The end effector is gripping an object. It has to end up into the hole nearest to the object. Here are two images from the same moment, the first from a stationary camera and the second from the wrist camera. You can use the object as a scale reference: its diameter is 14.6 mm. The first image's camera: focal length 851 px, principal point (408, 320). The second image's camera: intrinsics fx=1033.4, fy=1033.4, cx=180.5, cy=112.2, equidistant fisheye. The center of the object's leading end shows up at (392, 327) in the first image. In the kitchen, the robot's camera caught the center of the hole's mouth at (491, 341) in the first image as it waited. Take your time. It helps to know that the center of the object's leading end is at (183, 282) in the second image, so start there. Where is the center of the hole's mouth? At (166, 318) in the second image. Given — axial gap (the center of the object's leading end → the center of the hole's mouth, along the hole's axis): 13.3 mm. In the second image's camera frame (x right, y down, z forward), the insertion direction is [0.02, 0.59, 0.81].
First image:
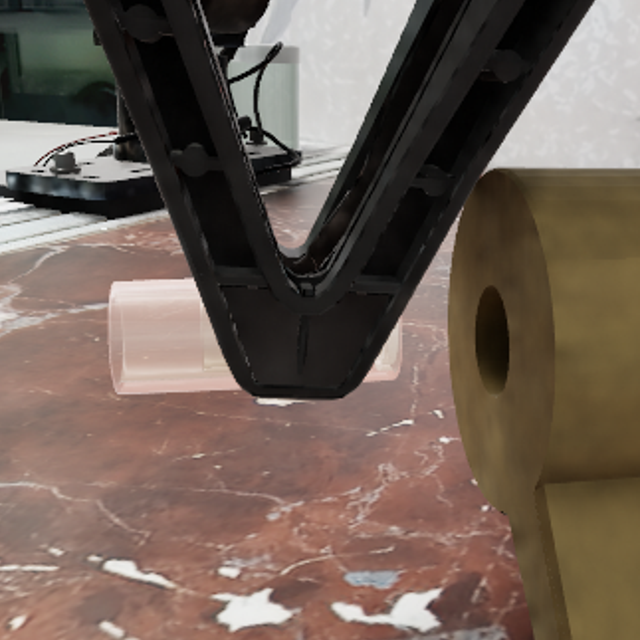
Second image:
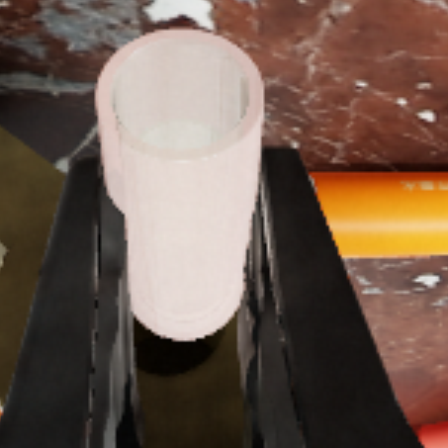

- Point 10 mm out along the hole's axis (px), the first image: (420, 344)
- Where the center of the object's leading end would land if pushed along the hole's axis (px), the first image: (486, 324)
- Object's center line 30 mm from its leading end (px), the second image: (180, 130)
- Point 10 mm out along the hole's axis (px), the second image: (163, 283)
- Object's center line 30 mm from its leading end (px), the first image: (163, 336)
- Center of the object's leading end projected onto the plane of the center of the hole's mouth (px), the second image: (186, 330)
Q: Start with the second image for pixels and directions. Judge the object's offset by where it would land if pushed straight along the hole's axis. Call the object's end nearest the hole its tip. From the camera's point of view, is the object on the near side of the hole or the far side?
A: The near side.
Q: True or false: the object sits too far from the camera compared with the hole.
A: False
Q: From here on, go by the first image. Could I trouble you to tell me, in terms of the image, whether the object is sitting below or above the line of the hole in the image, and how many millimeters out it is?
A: Above, 2.3 mm
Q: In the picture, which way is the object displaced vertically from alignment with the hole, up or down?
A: Up
